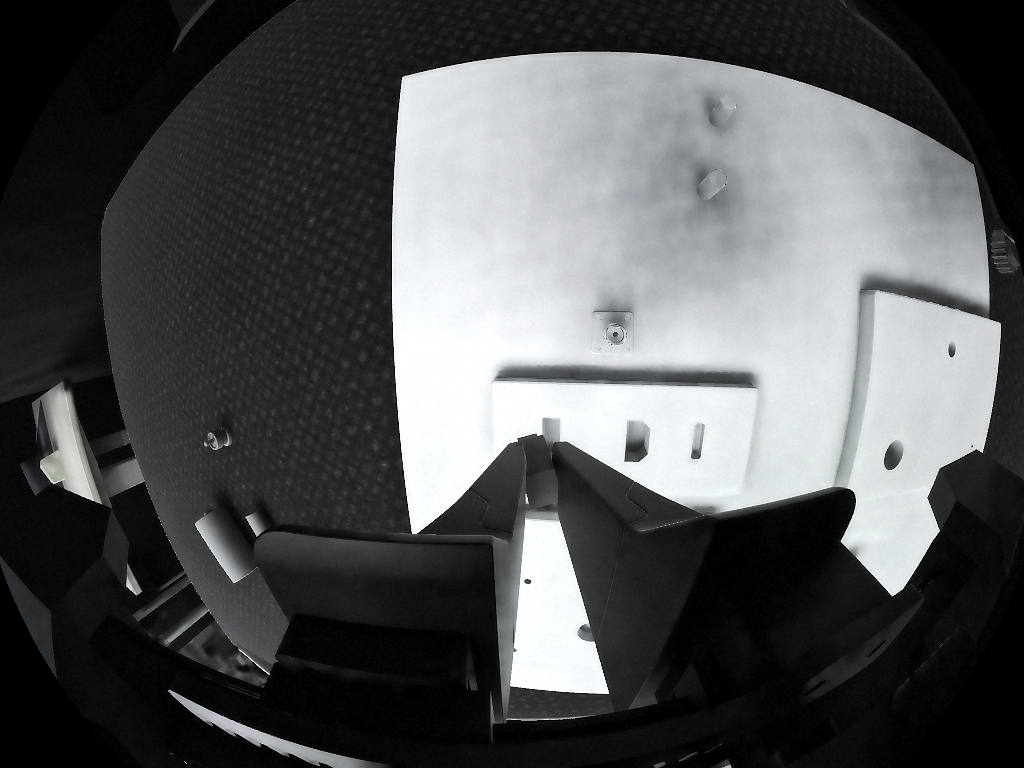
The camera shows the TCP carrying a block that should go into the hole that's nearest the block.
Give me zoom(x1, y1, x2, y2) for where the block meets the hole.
zoom(440, 370, 630, 560)
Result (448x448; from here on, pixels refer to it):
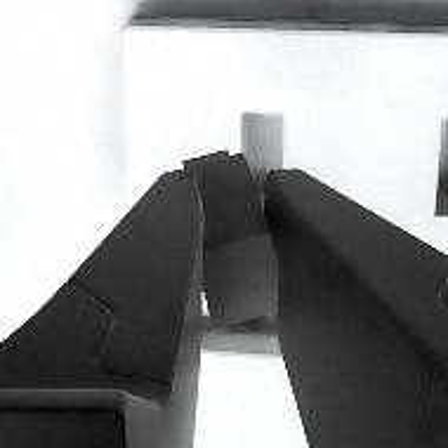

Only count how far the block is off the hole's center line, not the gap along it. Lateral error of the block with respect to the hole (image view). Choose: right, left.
Left

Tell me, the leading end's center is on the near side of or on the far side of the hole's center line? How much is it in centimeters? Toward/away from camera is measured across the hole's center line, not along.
Near side, 0.38 cm

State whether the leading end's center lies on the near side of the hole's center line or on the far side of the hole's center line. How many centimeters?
Near side, 0.38 cm

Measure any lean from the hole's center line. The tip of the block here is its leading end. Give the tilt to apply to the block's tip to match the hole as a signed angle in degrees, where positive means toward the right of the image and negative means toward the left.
+11°

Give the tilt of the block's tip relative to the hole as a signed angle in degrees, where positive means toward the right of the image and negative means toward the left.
-11°

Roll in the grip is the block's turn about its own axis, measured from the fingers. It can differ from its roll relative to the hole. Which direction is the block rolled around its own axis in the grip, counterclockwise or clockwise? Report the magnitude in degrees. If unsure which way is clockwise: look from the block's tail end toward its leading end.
Counterclockwise, 14°

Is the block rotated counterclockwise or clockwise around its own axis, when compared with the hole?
Counterclockwise

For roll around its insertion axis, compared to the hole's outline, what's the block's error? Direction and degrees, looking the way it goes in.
Counterclockwise 15°

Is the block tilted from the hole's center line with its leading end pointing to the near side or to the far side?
Far side

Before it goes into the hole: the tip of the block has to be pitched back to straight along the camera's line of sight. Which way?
Toward the lens
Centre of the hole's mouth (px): [261, 164]
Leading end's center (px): [220, 216]
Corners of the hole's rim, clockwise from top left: [241, 111], [284, 113], [281, 215], [240, 212]
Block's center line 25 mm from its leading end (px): [240, 279]
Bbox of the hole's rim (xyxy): [240, 111, 284, 215]
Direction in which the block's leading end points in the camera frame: [-0.04, -0.09, 1.00]
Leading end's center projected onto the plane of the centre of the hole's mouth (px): [247, 138]
